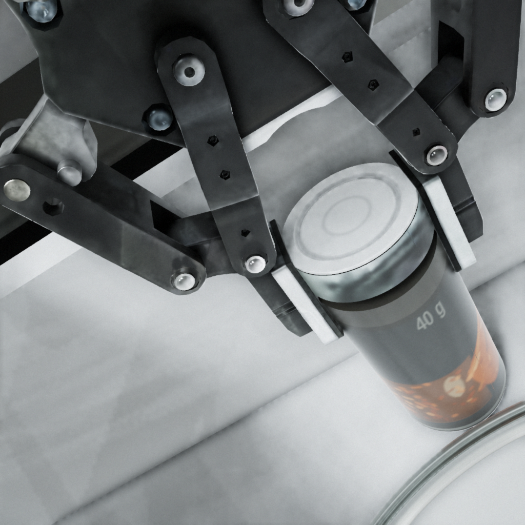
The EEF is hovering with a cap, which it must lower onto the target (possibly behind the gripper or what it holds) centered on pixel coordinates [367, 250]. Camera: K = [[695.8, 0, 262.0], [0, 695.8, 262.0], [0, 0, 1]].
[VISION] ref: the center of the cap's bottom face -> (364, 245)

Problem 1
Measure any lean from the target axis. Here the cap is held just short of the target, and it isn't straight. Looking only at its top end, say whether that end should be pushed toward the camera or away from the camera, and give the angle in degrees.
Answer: Toward the camera, 6.8°

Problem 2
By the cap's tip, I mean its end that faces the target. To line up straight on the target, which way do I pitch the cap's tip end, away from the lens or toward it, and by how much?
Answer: Away from the lens, 6.8°
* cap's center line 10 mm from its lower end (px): (350, 222)
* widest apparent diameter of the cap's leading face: 144 px
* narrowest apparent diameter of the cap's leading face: 94 px
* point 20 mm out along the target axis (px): (340, 208)
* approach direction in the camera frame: [0.46, 0.55, 0.69]
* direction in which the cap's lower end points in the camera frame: [0.49, 0.63, 0.61]
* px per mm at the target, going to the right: 3.5
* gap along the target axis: 3 mm
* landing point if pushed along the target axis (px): (368, 251)
